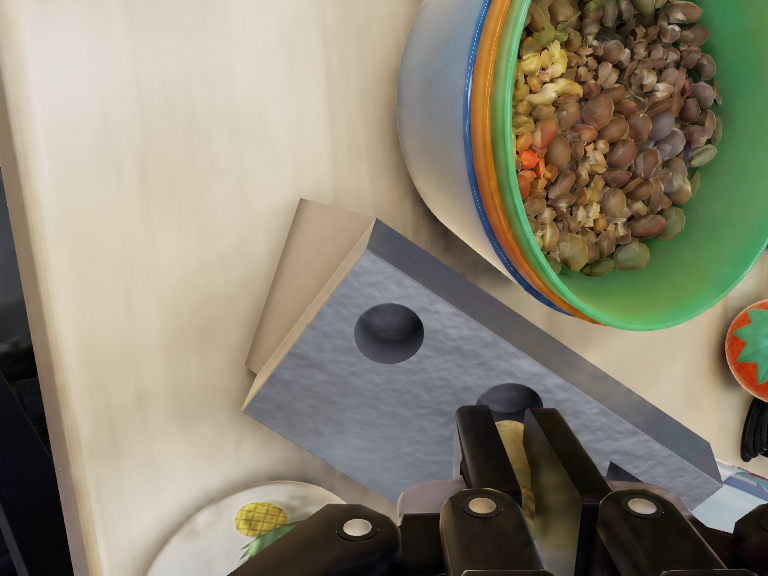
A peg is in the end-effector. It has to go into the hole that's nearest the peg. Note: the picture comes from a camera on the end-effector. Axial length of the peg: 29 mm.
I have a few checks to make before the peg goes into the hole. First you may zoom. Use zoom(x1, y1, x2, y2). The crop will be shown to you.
zoom(390, 250, 650, 510)
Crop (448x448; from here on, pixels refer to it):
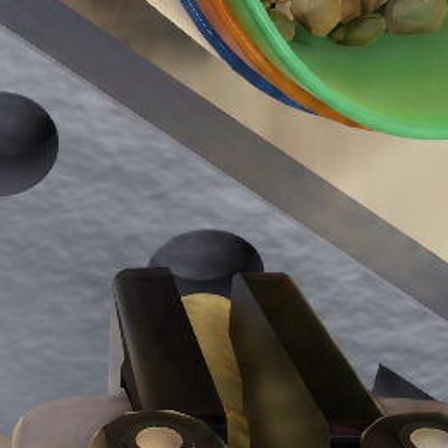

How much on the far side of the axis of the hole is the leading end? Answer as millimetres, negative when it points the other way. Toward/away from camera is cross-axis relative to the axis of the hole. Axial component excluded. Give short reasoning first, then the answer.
Leading end at [195, 332], hole at [204, 278]
Gap along the axis ≈ 22.1 mm
Pushed straight in, it lands at [196, 228]
Its miss has a component of 50.1 px closer to the camera
Scale that way ≈ 5.86 px/mm
Offset = 50.1 / 5.86 = 8.5 mm
Answer: -8.5

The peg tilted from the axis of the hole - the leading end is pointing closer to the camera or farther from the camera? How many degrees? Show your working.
If it were straight, the peg would be seen about 39° from end-on
It's seen about 38° from end-on
Its tail end leans 39 - 38 = 1° closer to the camera, so its leading end points farther from the camera
Answer: Farther, 1 deg
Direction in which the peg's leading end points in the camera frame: [0.07, -0.47, 0.88]
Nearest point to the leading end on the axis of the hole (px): [204, 385]
